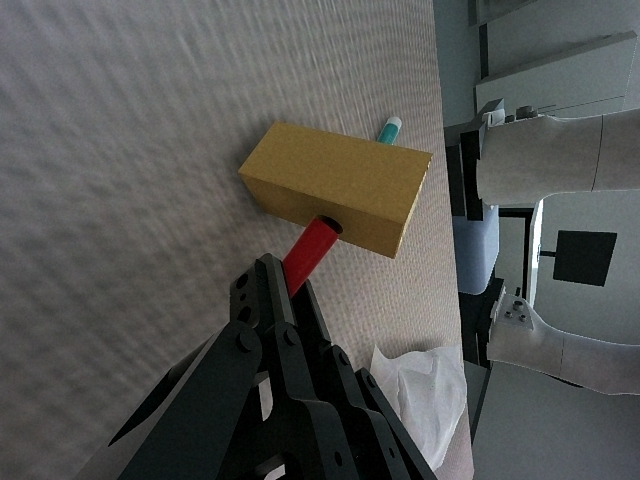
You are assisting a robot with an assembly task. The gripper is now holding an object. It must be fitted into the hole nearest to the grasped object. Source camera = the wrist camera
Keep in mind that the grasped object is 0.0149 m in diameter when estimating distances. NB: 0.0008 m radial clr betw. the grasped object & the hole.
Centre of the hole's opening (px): (328, 224)
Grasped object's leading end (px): (326, 227)
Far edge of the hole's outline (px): (325, 230)
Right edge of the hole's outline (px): (342, 232)
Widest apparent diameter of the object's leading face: 32 px
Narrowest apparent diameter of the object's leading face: 5 px
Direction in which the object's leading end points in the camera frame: [0.59, -0.80, 0.11]
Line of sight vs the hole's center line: 66 deg
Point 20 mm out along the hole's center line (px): (310, 258)
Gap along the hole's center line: 5.1 mm
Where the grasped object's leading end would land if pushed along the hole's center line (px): (330, 218)
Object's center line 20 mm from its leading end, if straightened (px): (306, 264)
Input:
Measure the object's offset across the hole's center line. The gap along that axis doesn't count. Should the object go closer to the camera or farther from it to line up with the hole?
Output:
Farther
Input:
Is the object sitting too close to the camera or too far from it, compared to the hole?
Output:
Too close
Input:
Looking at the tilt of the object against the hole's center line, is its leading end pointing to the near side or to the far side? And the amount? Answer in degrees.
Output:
14 deg to the near side
